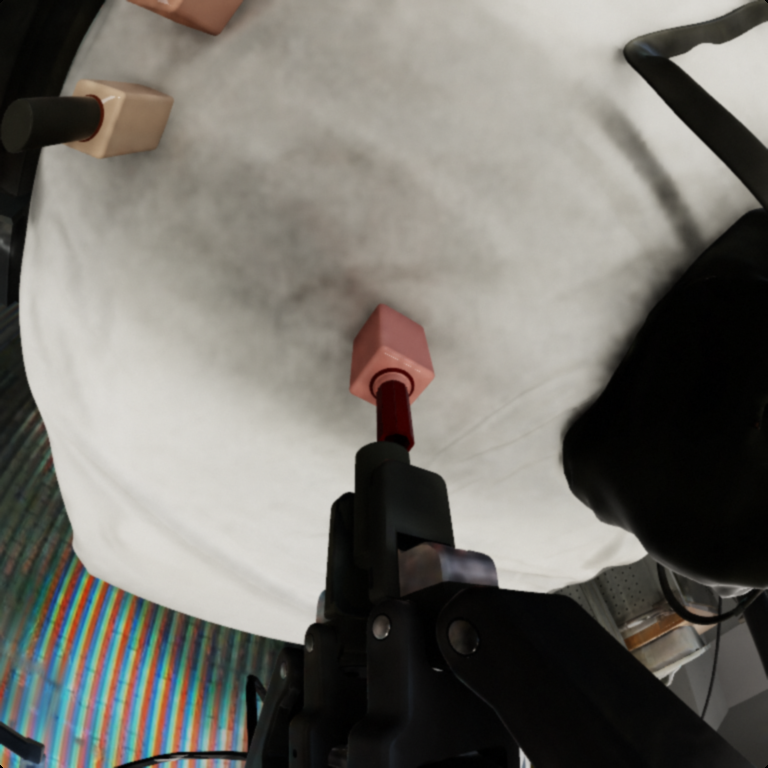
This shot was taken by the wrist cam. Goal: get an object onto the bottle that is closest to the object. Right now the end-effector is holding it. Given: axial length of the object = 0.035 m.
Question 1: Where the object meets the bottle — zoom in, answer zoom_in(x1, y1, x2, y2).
zoom_in(310, 380, 440, 510)
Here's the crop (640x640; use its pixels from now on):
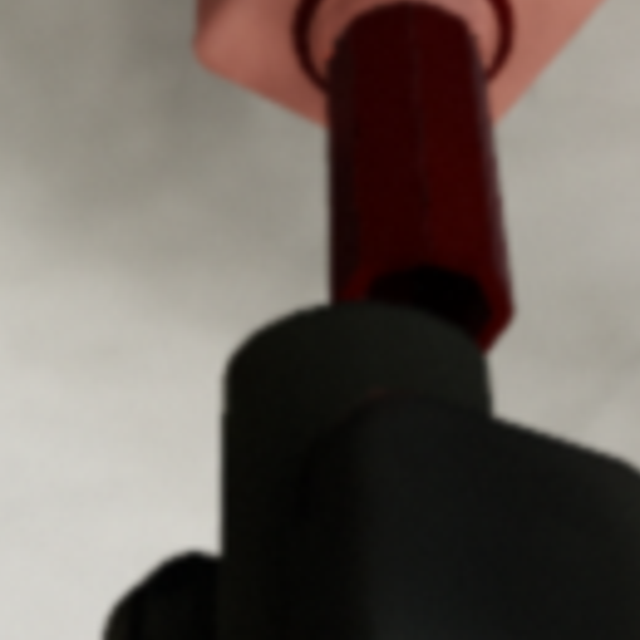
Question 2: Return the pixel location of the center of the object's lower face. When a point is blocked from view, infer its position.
(356, 382)
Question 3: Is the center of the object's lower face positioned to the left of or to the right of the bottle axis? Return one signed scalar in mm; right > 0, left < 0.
-4.6
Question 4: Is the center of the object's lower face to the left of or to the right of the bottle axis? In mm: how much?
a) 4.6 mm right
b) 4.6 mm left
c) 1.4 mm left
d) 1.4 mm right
b
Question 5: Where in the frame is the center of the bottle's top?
(422, 314)
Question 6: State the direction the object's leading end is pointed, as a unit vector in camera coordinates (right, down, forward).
[-0.03, -0.66, 0.75]
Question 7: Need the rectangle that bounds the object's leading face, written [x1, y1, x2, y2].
[223, 298, 489, 458]
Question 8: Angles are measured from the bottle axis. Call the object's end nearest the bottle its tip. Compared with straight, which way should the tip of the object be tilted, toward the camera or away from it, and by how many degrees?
Away from the camera, 5°
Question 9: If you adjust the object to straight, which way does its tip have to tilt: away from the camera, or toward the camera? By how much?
Away from the camera, 5 degrees
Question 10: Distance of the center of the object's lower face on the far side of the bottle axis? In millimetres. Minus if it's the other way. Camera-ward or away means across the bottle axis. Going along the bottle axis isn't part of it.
-4.2
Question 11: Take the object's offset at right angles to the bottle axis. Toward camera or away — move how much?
4.2 mm away from the camera.
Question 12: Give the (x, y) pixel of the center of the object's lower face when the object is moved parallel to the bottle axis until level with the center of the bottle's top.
(353, 273)
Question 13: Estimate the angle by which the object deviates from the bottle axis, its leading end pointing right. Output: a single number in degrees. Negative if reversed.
0
